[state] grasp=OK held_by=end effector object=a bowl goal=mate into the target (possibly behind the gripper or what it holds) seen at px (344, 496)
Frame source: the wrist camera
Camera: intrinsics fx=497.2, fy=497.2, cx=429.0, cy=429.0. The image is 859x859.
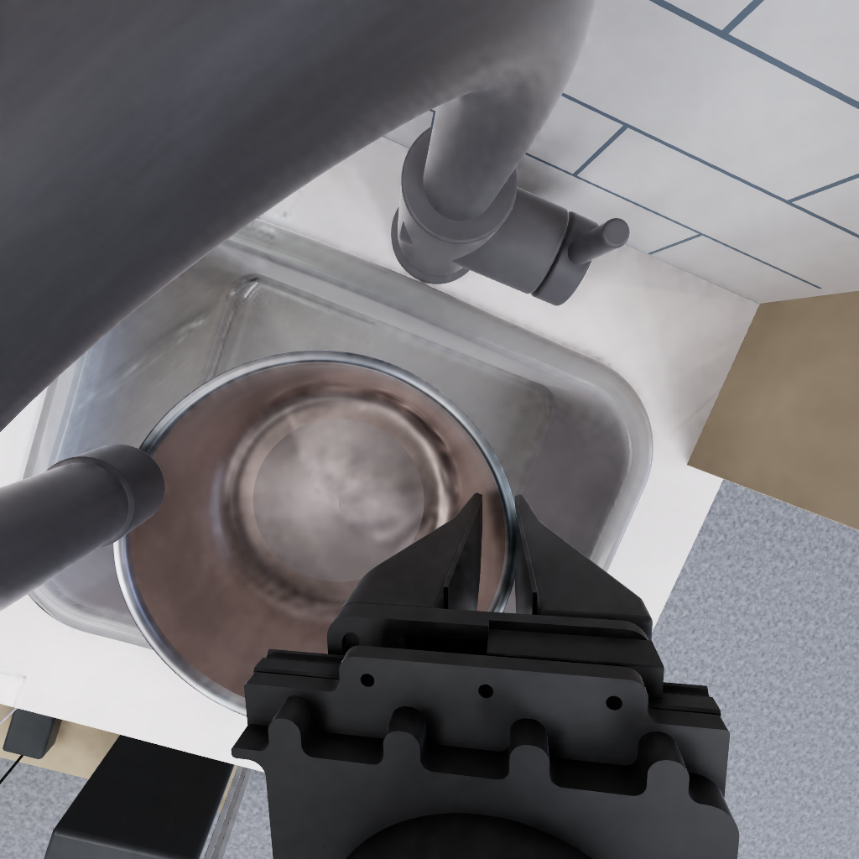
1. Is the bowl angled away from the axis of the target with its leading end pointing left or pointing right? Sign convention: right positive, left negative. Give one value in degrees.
+1
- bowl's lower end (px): x=340, y=501
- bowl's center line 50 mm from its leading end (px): x=322, y=552
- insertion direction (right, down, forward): [-0.08, -0.15, 0.98]
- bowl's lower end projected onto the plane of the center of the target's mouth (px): x=342, y=496
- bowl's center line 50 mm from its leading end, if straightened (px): x=324, y=551
